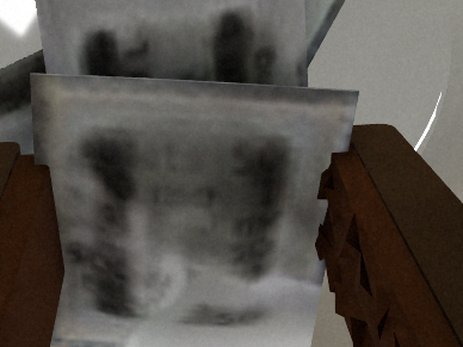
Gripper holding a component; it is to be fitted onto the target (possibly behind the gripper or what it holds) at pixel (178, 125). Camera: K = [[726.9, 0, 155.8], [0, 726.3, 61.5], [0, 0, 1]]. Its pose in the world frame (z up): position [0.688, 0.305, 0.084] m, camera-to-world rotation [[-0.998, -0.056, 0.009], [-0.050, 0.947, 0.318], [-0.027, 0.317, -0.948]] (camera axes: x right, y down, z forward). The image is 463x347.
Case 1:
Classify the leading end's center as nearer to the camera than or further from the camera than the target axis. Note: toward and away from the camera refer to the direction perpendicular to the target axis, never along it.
Further
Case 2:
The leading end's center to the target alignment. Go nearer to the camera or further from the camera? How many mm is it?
6.5 mm nearer
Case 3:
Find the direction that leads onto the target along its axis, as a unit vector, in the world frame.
[0.00, 0.00, -1.00]
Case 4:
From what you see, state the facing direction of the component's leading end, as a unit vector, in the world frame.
[0.03, -0.14, -0.99]
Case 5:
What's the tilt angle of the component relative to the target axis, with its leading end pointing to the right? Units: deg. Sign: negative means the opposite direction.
-1
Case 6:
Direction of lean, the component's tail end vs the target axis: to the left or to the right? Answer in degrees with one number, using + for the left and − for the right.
-1
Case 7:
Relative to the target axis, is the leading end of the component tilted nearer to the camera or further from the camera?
Nearer
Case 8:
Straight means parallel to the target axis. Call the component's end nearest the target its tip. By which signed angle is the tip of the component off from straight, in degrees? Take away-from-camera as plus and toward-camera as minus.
-8°
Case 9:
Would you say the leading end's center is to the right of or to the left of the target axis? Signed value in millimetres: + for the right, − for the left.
0.4
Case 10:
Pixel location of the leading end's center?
x=184, y=218
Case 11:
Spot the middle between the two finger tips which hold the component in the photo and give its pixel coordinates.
x=185, y=202
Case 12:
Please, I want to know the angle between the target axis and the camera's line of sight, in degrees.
23
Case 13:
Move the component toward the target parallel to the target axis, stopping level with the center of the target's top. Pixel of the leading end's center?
x=183, y=184
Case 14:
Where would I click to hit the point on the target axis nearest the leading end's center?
x=178, y=155
